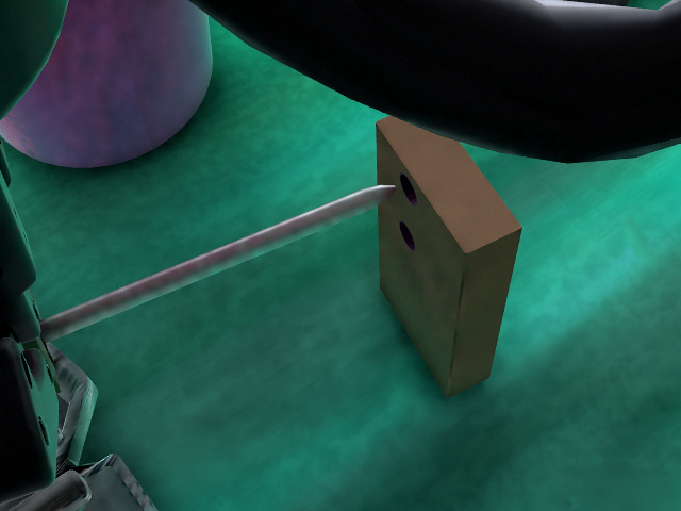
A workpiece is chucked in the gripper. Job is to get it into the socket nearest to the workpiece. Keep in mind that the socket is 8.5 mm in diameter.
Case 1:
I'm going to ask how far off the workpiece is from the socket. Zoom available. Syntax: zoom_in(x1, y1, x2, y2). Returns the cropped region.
zoom_in(290, 120, 460, 290)
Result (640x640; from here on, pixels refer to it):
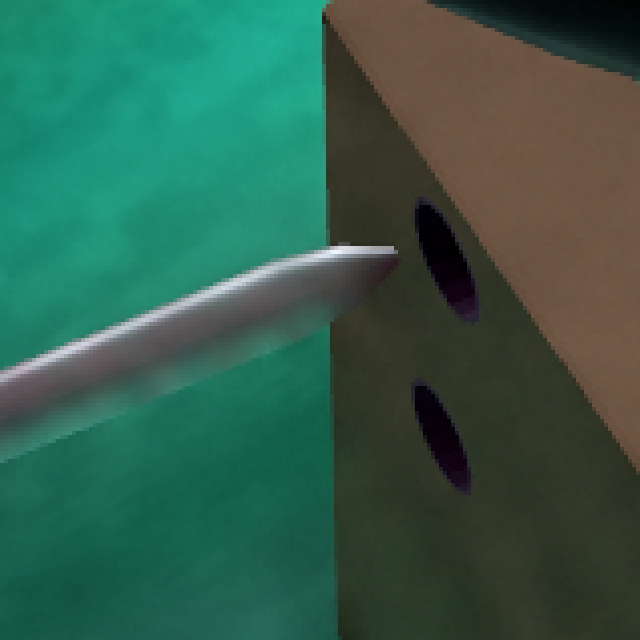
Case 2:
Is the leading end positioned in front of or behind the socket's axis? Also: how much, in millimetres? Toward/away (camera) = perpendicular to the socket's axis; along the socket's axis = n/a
1 mm behind
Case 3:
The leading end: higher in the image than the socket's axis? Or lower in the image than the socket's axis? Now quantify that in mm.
2 mm higher
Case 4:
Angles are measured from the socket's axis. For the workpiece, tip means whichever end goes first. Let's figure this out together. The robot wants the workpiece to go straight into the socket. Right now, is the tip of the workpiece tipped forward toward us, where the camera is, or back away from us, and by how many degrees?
Forward toward us, 7 degrees.
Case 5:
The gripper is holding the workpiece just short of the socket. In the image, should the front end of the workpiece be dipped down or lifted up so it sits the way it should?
up
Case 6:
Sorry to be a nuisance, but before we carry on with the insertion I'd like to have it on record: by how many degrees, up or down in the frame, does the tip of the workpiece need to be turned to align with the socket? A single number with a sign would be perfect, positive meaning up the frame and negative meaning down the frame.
+2°
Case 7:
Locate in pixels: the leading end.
(396, 255)
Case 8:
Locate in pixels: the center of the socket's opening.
(445, 261)
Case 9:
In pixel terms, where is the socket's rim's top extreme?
(419, 203)
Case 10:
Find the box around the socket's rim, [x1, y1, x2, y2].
[415, 203, 476, 318]
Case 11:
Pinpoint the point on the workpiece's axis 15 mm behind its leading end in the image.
(196, 336)
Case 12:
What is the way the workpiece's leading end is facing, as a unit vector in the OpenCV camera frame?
[0.92, -0.38, 0.07]
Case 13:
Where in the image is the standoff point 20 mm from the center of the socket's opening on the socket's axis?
(186, 377)
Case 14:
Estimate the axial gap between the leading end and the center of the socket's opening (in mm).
3
